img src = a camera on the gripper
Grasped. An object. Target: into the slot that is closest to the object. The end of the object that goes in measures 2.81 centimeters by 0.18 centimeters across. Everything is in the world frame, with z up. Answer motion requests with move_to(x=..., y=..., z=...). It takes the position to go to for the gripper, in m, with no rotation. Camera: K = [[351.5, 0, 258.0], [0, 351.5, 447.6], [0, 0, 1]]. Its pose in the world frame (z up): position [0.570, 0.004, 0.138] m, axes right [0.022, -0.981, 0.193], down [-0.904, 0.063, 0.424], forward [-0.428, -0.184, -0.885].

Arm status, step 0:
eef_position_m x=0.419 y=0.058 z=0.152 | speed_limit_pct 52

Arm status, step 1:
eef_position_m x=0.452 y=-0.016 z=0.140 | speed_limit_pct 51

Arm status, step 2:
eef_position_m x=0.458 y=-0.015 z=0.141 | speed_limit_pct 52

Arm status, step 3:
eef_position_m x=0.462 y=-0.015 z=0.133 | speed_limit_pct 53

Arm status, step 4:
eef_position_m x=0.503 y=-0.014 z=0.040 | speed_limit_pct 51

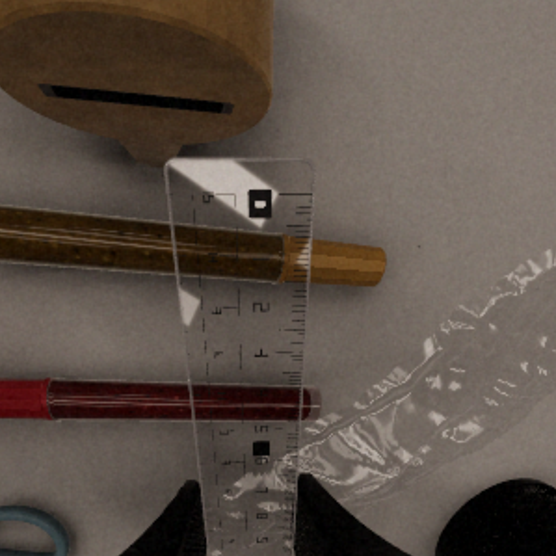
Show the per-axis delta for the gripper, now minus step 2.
x=0.045 y=0.001 z=-0.101

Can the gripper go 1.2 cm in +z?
move_to(x=0.503, y=-0.014, z=0.052)
